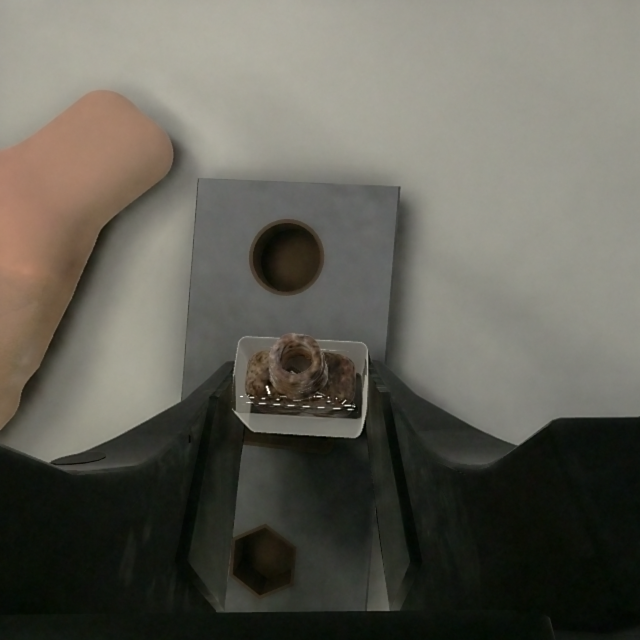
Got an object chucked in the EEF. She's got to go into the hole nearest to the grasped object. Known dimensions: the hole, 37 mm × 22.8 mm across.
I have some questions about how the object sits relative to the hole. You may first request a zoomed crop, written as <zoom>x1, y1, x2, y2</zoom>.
<zoom>140, 240, 460, 560</zoom>
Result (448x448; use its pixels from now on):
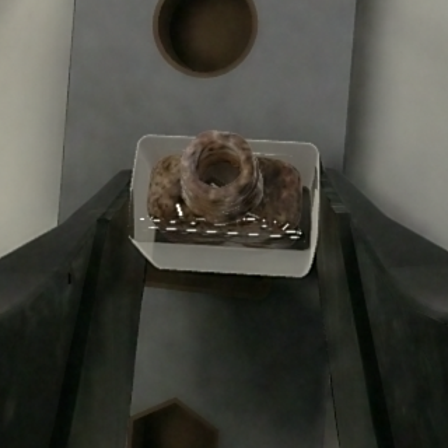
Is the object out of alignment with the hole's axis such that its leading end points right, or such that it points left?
left
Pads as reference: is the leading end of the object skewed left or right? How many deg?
right, 1°
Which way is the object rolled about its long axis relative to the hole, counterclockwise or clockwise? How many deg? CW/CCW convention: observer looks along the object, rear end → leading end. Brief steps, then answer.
Across its leading end, its midline runs from (157, 223) to (310, 232)
Matched to the hole, that would run from (157, 220) to (310, 236)
So it's rolled about 3° counterclockwise
Final answer: counterclockwise, 3°
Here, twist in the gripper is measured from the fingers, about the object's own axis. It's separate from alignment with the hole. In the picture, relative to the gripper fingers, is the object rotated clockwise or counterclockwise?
It's rotated clockwise.
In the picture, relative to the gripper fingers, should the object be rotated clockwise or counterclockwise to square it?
It should be rotated counterclockwise.
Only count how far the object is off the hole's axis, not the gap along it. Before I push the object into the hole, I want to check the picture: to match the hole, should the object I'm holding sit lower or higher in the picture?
lower
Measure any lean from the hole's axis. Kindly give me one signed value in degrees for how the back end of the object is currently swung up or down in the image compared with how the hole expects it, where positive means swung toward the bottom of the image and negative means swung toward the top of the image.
-23°
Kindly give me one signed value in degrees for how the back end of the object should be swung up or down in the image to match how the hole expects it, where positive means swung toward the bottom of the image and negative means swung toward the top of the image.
+23°
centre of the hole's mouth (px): (188, 237)
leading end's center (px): (233, 228)
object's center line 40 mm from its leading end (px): (220, 173)
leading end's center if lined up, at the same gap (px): (179, 244)
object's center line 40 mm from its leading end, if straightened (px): (193, 268)
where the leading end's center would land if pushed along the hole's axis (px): (239, 222)
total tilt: 23°
